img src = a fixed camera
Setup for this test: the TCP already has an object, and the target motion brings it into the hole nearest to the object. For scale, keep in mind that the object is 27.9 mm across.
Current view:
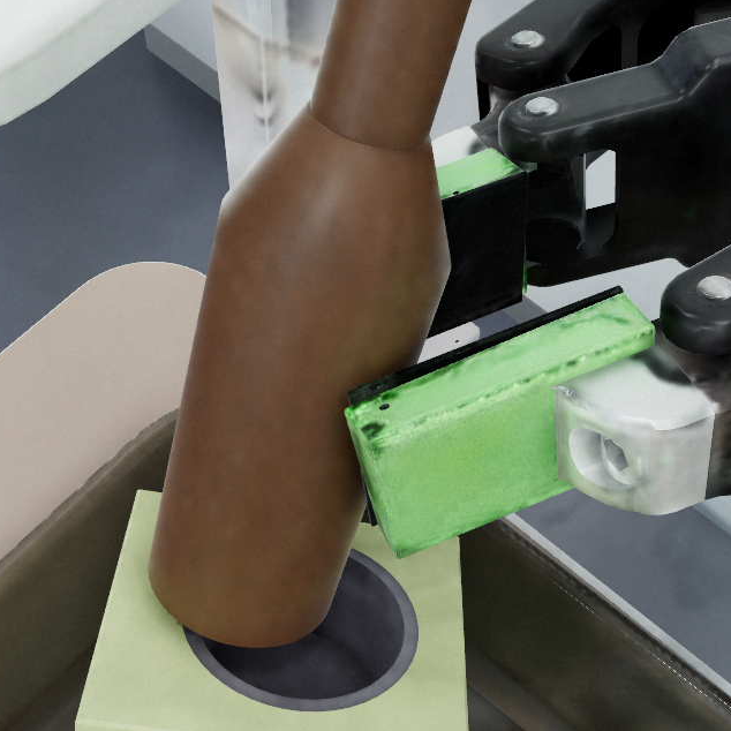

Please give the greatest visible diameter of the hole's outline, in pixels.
210 px
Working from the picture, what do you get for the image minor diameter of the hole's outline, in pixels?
153 px
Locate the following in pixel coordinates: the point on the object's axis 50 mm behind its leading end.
[321, 291]
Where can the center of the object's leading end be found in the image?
[241, 578]
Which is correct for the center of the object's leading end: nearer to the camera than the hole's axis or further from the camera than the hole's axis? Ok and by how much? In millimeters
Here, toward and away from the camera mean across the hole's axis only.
further, 4.0 mm
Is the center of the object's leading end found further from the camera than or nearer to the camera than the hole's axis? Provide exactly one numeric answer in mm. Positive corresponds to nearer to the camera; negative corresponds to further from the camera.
-4.0
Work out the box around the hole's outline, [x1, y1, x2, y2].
[195, 543, 404, 699]
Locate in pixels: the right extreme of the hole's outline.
[404, 633]
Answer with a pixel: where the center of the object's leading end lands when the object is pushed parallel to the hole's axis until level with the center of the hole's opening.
[239, 586]
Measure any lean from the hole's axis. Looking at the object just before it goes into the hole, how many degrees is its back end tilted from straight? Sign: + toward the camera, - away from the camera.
-2°
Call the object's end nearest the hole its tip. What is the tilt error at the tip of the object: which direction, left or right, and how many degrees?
Left, 5°
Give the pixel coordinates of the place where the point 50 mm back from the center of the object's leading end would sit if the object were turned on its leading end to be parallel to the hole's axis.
[282, 290]
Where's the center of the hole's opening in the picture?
[301, 616]
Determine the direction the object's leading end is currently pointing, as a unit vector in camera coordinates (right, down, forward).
[-0.25, 0.73, 0.64]
